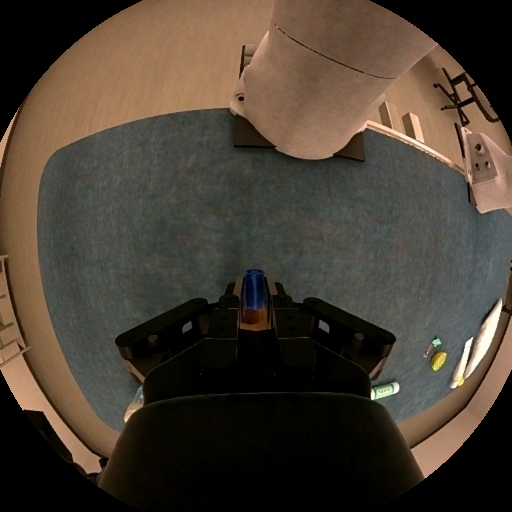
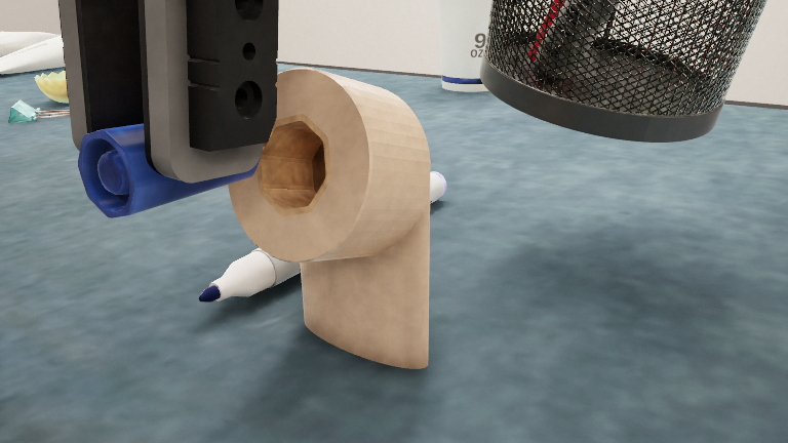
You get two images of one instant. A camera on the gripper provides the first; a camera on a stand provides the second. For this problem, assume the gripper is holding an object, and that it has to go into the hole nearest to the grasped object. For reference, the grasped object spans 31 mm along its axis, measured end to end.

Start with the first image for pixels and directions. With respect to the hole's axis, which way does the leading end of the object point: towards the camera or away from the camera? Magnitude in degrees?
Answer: 14° towards
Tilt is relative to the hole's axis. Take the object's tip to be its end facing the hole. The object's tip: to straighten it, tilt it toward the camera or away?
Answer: Away, by 14°.
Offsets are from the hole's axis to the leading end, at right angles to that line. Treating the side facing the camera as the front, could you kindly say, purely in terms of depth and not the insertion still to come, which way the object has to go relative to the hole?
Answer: Toward the back
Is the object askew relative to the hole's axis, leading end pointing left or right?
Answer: Right
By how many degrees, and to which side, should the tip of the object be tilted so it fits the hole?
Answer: 4° to the left
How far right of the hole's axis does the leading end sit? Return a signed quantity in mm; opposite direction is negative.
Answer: 3.3
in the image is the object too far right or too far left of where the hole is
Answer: too far right
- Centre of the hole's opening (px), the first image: (250,316)
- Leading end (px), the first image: (254,306)
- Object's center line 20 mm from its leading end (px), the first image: (254,284)
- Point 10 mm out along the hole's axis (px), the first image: (250,308)
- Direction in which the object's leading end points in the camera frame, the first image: [0.00, 0.98, 0.19]
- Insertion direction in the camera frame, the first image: [-0.06, 0.90, 0.43]
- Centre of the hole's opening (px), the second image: (292,165)
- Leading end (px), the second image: (235,145)
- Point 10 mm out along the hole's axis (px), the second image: (260,162)
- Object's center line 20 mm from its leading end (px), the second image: (157,163)
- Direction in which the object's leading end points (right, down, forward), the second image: [0.53, -0.27, 0.80]
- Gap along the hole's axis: 15.1 mm
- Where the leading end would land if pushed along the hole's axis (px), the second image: (284,151)
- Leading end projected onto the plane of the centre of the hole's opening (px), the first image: (253,318)
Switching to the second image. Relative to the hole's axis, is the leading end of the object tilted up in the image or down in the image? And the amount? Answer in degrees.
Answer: 15° up
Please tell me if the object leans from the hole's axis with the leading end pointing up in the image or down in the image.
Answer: Up
